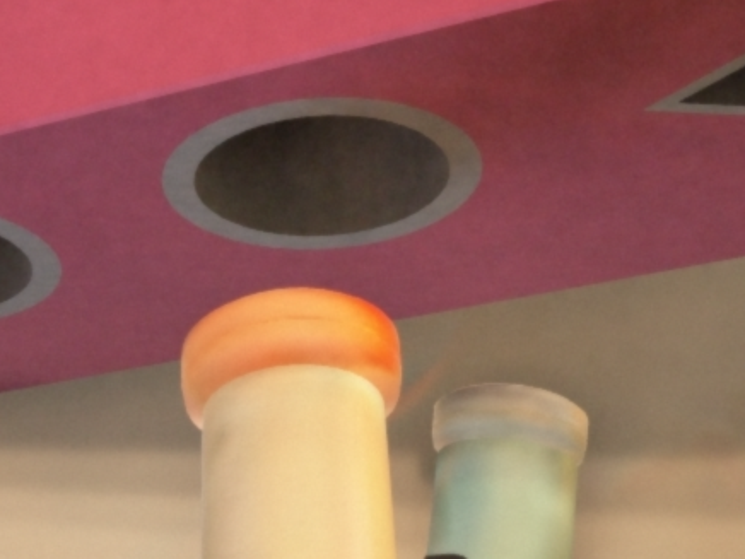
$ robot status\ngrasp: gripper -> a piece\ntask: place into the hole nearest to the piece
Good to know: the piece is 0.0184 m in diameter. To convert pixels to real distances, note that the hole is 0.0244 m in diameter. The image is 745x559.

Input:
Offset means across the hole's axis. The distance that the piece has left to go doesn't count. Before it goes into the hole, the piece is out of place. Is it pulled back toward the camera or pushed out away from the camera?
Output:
Pulled back

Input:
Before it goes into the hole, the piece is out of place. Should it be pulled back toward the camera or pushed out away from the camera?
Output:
Pushed out

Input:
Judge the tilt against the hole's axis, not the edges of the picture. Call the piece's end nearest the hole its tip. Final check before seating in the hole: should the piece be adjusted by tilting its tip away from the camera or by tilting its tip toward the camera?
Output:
It should be adjusted by tilting its tip 11.6° toward the camera.

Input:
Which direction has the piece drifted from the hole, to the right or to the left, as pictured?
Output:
It has drifted to the left.

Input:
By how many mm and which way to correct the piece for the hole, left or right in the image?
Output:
3.3 mm right

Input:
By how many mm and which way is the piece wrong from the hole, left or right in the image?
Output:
3.3 mm left
